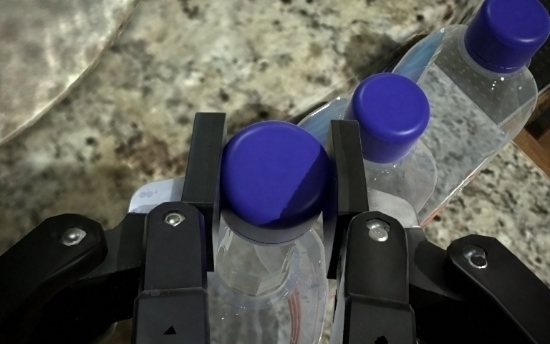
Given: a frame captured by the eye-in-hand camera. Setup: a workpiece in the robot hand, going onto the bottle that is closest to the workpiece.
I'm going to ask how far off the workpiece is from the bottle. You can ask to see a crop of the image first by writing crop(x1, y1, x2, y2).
crop(140, 70, 380, 310)
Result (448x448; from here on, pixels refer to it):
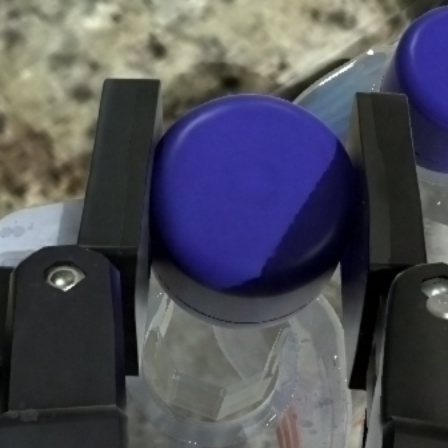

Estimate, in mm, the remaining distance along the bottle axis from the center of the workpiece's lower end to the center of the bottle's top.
28.2 mm

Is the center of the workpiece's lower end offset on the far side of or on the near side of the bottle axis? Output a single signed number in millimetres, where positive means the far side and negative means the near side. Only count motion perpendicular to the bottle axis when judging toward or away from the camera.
5.6

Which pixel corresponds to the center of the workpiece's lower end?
[242, 234]

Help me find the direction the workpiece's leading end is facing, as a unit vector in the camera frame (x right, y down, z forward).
[-0.08, 0.37, 0.93]

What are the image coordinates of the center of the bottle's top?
[221, 327]

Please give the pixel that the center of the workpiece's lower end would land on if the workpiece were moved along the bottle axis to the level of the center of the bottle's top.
[225, 296]

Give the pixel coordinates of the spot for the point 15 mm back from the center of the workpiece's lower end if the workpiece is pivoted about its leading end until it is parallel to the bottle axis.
[254, 193]

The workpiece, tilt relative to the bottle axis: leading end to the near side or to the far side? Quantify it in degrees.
3.3 deg to the far side

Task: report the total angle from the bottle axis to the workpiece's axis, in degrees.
3.5
